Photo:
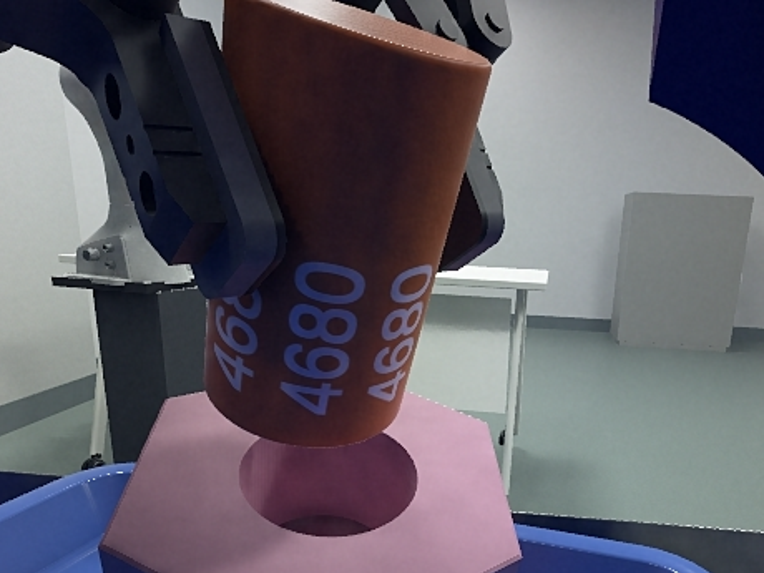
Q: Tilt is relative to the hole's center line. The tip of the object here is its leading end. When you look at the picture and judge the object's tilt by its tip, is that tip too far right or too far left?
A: The tip is too far left.
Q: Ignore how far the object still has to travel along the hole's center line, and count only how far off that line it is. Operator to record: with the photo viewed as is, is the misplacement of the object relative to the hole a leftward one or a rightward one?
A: Leftward
